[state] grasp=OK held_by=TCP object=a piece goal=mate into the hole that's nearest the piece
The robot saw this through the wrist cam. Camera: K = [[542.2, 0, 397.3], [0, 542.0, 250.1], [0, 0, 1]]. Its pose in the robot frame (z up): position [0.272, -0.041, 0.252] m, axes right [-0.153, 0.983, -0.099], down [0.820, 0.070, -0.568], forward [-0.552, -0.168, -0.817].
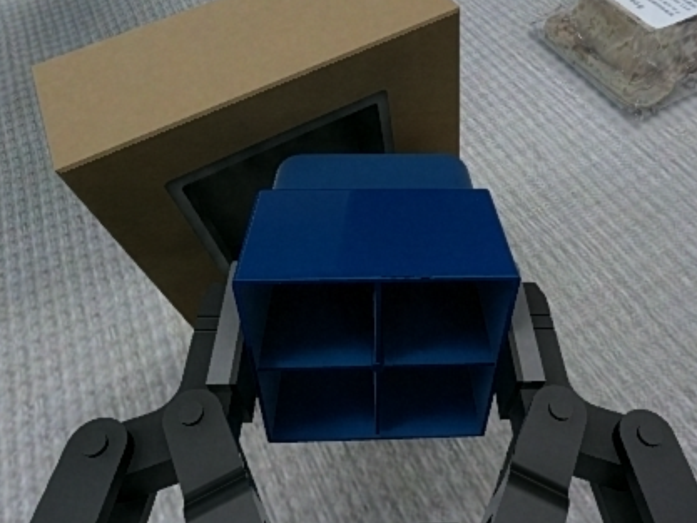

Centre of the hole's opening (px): (307,210)
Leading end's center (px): (373,232)
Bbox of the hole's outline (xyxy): [180, 102, 396, 299]
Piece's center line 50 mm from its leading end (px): (376,345)
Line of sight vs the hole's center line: 49°
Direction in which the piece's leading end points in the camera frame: [-0.05, -0.63, 0.78]

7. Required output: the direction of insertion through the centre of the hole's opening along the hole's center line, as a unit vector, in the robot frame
[-0.79, -0.61, 0.00]

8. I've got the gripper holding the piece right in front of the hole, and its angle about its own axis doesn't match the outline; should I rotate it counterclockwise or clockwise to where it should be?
Rotate it 11° counterclockwise.

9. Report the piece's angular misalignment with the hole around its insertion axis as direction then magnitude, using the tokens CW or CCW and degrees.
CW 11

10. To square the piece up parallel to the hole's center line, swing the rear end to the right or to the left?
Right

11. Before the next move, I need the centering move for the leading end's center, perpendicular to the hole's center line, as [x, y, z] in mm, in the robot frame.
[9.7, -12.6, 2.6]

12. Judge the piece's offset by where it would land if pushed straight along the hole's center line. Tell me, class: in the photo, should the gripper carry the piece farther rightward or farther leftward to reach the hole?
It should carry it farther leftward.

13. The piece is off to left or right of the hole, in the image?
Right

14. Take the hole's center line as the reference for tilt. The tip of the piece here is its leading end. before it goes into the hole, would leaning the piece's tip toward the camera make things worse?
no

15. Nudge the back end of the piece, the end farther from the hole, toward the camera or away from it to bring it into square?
Away from it

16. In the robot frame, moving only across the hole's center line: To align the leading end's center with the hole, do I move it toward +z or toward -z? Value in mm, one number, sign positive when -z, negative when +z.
-2.6

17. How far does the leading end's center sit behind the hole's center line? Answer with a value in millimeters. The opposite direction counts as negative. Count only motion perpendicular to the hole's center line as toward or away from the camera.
+5.3

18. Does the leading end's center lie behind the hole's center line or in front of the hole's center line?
Behind
